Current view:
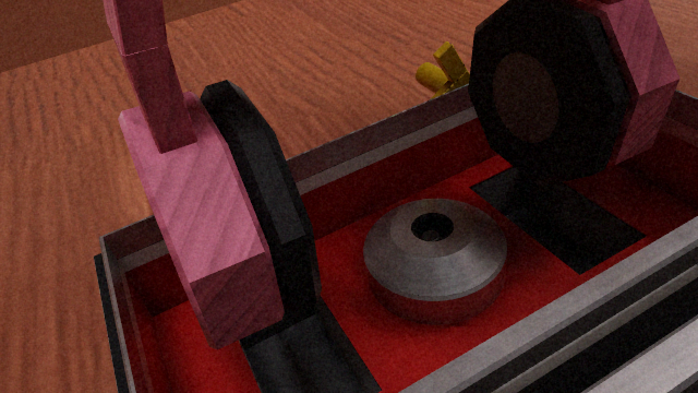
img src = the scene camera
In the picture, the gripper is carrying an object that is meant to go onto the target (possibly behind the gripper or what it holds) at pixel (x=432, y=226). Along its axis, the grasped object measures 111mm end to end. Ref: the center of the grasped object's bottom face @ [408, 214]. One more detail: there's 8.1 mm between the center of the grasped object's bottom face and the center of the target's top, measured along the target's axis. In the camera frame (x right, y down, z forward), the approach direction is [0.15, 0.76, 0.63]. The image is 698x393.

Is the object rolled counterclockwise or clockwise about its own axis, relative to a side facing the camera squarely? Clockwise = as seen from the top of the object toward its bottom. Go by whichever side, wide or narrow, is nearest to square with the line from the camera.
counterclockwise
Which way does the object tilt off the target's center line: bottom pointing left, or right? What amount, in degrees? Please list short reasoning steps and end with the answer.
Bottom at [408, 214]
50 mm back along its center line: [412, 18]
If it were straight, that would be at [387, 15]
The difference has a component of 24.4 px right
At about 5.44 px/mm, that's 24.4 / 5.44 = 4.5 mm
Its top leans asin(4.5 / 50) = 5° that way, so its bottom points left
=> 5° left
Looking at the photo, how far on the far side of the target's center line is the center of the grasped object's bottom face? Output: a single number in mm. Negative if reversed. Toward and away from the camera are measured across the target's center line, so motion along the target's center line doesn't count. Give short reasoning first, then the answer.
Bottom at [408, 214], target at [432, 226]
Gap along the axis ≈ 8.1 mm
Pushed straight on, it lands at [410, 237]
Its miss has a component of 9.1 px to the near side
Scale that way ≈ 2.68 px/mm
Offset = 9.1 / 2.68 = 3.4 mm
=> -3.4
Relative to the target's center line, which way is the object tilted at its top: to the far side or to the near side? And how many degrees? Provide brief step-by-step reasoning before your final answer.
If it were straight, the object would be seen about 48° from end-on
It's seen about 46° from end-on
Its top leans 48 - 46 = 2° to the near side, so its bottom points to the far side
=> 2° to the near side
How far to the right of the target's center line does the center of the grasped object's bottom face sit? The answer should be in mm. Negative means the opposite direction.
-5.8
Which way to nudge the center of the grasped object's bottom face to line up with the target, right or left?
right
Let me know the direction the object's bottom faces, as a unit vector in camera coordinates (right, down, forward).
[0.06, 0.74, 0.67]
